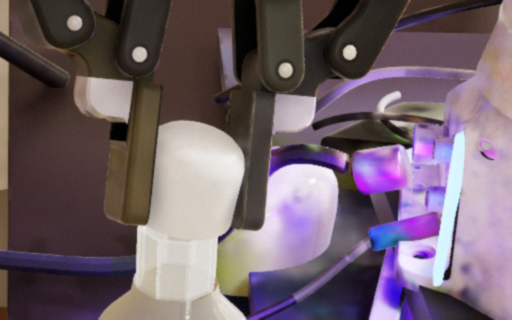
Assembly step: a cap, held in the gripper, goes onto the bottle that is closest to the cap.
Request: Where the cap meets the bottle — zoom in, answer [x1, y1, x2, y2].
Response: [90, 90, 290, 290]
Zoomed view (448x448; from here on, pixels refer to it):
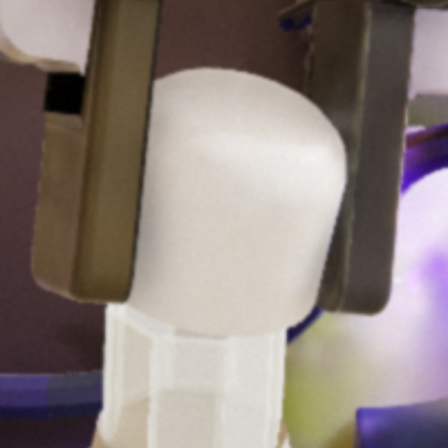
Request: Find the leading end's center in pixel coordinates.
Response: [201, 273]
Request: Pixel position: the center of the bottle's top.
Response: [197, 300]
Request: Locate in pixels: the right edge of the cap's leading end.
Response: [315, 296]
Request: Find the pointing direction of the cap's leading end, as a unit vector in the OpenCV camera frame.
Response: [-0.24, 0.85, 0.47]
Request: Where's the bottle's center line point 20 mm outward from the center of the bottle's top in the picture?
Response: [202, 155]
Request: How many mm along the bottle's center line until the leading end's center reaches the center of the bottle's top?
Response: 4.8 mm
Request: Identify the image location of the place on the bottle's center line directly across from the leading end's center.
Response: [198, 266]
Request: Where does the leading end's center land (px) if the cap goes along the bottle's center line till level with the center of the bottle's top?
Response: [200, 308]
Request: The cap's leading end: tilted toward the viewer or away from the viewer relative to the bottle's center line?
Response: away
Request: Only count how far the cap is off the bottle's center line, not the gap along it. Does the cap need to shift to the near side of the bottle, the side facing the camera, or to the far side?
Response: far
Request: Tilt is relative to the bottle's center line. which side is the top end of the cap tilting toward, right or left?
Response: right
